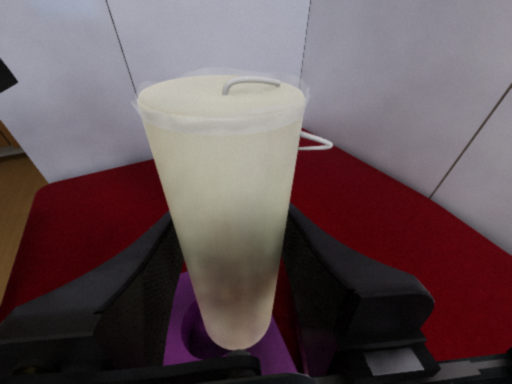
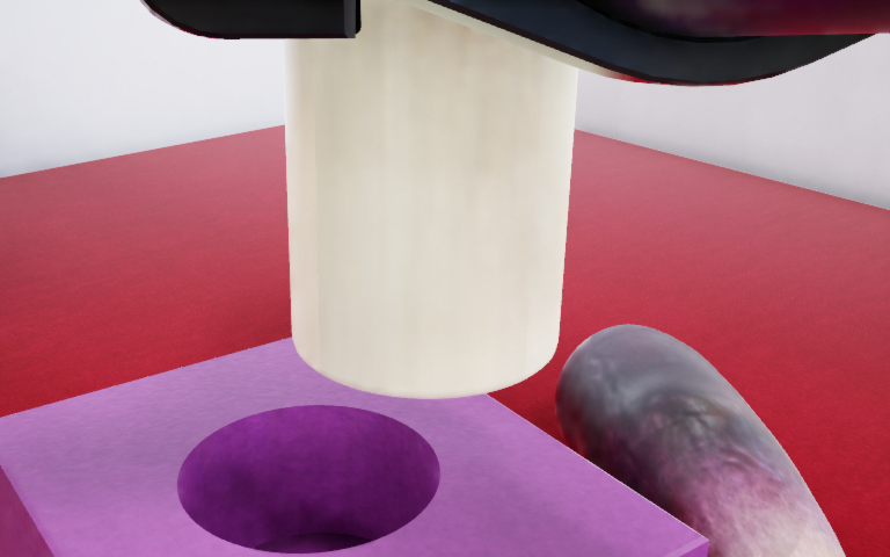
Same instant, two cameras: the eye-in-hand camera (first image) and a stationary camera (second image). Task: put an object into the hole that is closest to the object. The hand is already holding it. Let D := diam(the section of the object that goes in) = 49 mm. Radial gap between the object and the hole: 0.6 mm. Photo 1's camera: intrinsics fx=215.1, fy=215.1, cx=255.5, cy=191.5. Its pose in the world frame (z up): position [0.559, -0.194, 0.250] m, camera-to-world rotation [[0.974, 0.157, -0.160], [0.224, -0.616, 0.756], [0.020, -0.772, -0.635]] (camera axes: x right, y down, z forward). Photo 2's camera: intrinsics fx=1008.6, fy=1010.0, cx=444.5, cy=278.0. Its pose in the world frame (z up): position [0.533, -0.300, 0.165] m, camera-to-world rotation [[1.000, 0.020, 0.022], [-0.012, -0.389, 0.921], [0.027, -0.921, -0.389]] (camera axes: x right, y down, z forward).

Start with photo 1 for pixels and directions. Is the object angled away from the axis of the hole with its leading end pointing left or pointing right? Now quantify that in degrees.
Left, 1°

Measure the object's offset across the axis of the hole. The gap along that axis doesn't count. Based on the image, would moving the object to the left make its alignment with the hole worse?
No

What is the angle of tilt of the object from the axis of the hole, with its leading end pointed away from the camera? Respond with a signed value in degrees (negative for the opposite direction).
-1

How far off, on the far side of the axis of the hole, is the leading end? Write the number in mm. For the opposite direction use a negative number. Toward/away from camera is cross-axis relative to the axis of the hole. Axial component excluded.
-8.5

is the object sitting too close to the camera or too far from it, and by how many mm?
too close to the camera, 8.5 mm
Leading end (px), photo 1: [237, 311]
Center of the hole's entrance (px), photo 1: [212, 322]
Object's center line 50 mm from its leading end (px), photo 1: [235, 273]
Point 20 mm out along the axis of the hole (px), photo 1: [209, 312]
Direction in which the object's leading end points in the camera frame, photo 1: [-0.03, 0.79, 0.62]
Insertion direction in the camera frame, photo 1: [-0.02, 0.77, 0.64]
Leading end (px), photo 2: [425, 340]
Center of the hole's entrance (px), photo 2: [310, 470]
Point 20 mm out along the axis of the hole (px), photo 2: [308, 379]
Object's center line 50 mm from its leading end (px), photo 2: [431, 70]
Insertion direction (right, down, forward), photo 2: [-0.03, 0.92, 0.39]
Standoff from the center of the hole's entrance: 27.2 mm
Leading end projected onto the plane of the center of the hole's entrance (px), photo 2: [422, 464]
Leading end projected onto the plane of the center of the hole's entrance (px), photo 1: [238, 325]
